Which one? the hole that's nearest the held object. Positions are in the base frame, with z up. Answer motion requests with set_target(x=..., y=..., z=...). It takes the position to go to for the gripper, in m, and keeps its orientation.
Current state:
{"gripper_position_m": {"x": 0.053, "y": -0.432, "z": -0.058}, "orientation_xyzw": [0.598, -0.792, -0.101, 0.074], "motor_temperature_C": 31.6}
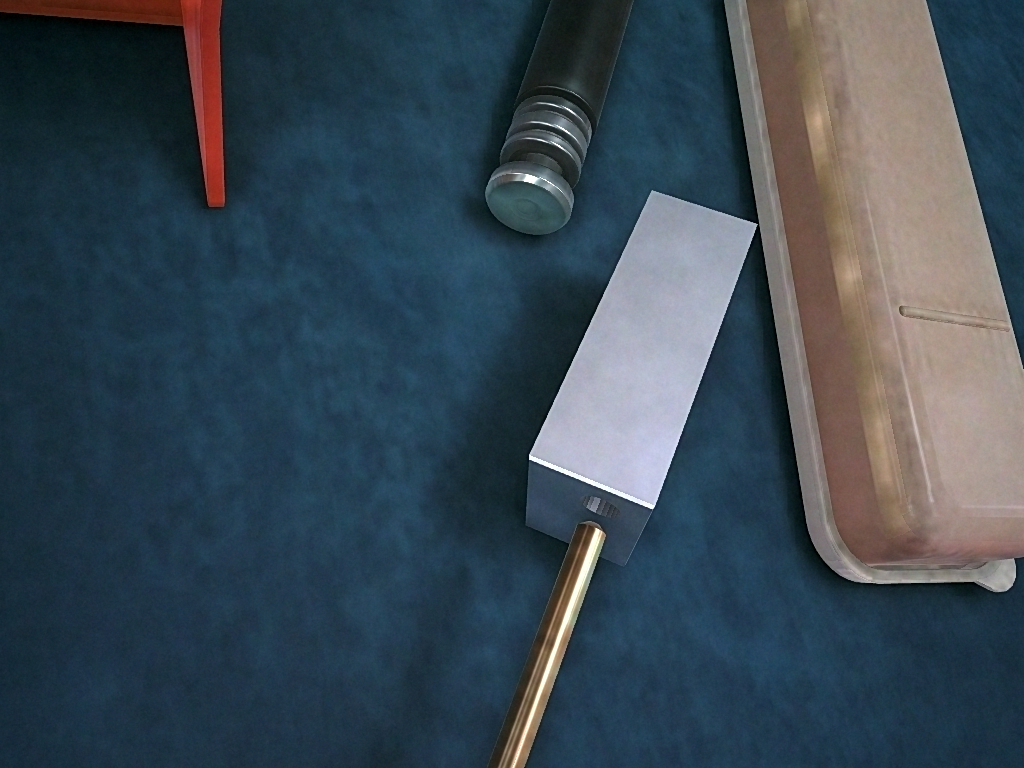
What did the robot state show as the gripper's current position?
{"x": 0.053, "y": -0.432, "z": -0.058}
